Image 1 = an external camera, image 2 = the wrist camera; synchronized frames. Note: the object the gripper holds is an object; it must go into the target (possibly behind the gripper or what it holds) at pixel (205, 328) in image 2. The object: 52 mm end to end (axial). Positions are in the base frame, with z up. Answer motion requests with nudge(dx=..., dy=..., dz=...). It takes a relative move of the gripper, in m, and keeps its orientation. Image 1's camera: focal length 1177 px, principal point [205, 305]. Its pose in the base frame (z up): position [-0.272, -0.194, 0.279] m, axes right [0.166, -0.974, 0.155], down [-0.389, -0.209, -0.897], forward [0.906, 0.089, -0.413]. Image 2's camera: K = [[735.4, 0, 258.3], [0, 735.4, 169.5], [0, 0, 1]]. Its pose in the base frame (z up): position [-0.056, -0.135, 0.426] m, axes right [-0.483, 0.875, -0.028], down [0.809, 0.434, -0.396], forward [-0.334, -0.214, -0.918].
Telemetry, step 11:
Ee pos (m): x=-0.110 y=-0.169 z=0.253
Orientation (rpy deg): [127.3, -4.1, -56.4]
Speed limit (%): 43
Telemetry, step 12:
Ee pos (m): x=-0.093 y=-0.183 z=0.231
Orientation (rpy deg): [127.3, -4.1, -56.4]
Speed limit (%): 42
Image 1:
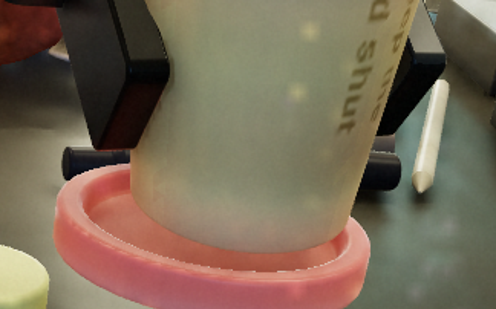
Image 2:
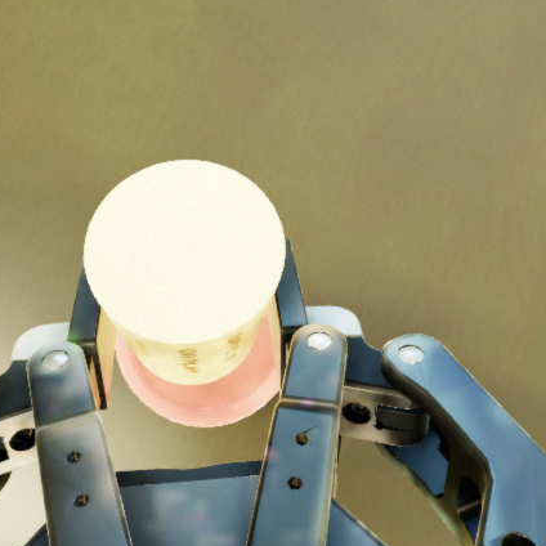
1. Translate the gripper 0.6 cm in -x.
nudge(dx=-0.006, dy=0.000, dz=0.000)
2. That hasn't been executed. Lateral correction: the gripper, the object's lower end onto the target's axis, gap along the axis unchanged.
nudge(dx=0.000, dy=0.004, dz=0.000)
